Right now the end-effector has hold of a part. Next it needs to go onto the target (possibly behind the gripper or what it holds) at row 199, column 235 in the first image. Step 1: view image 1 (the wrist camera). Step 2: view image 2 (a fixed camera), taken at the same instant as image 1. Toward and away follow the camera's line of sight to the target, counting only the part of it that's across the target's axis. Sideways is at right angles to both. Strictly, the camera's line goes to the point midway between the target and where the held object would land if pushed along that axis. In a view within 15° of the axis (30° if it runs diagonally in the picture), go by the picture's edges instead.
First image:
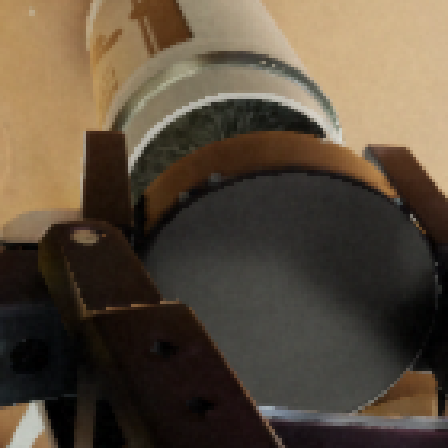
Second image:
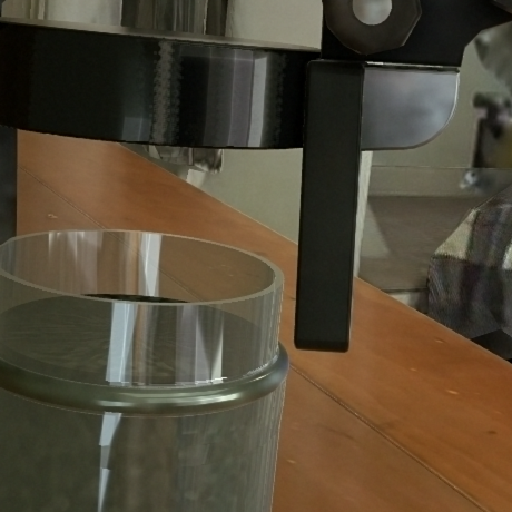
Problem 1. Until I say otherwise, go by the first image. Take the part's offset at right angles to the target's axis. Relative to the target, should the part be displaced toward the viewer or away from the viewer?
Toward the viewer
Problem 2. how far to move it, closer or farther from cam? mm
closer, 1 mm
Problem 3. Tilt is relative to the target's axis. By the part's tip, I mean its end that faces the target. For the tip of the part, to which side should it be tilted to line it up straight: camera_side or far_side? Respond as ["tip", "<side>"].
["tip", "camera_side"]
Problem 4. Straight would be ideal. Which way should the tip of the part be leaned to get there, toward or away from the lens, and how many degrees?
Toward the lens, 3°
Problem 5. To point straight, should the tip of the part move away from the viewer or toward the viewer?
toward
